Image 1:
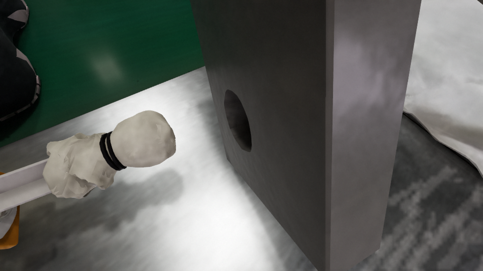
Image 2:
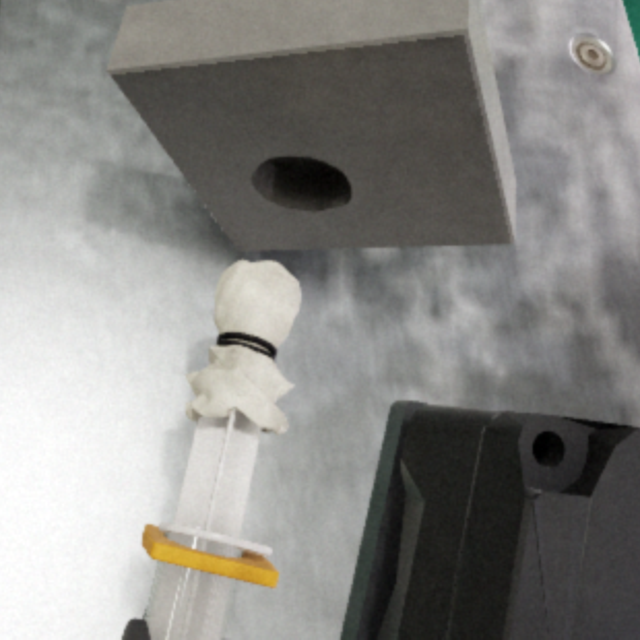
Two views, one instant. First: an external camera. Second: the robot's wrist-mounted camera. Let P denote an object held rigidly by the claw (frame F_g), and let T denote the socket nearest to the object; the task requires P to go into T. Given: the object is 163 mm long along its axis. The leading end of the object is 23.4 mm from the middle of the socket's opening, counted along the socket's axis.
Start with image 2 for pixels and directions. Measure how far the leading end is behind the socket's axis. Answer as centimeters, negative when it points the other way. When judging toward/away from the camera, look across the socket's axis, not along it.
-0.05
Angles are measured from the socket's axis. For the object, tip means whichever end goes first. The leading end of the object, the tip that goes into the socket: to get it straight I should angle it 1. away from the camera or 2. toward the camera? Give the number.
1
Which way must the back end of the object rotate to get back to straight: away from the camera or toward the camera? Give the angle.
Toward the camera, 7°
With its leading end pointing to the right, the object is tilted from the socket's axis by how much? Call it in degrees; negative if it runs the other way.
+3
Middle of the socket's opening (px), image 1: (236, 122)
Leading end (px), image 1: (172, 131)
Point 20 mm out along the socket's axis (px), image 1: (186, 138)
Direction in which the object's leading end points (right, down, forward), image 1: [0.91, -0.37, 0.19]
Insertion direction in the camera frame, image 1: [0.90, -0.31, 0.31]
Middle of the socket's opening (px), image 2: (302, 185)
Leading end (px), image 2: (266, 266)
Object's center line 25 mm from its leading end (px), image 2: (243, 371)
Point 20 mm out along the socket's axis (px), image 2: (290, 257)
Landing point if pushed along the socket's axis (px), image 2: (281, 181)
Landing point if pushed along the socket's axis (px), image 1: (231, 113)
